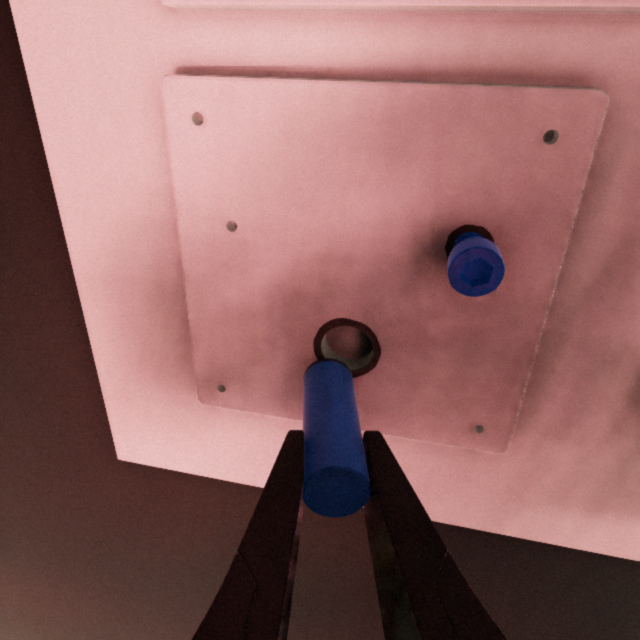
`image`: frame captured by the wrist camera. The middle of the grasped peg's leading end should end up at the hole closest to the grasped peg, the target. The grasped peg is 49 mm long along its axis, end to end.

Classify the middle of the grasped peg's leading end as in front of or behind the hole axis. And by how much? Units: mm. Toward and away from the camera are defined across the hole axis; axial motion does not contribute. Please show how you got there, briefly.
Leading end at (327, 378), hole at (346, 349)
Gap along the axis ≈ 3.6 mm
Pushed straight in, it lands at (329, 372)
Its miss has a component of 27.4 px away from the viewer
Scale that way ≈ 2.54 px/mm
Offset = 27.4 / 2.54 = 10.8 mm
=> Behind, 10.8 mm
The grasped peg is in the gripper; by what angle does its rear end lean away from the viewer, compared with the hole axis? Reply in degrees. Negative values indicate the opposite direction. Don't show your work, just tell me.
-6
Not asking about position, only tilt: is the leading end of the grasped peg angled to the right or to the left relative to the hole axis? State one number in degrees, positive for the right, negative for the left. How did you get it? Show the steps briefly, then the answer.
Leading end at (327, 378)
30 mm back along its center line: (332, 438)
If it were straight, that would be at (305, 440)
The difference has a component of 24.0 px to the right
At about 3.72 px/mm, that's 24.0 / 3.72 = 6.5 mm
Its rear end leans asin(6.5 / 30) = 13° that way, so its leading end points to the left
=> -13
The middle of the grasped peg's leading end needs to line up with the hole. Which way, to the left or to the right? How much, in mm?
Right, 2.8 mm
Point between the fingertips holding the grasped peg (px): (327, 440)
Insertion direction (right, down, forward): [0.21, -0.45, 0.87]
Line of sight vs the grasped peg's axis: 32 degrees
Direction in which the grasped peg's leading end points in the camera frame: [-0.02, -0.42, 0.91]
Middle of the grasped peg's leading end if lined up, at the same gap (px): (344, 355)
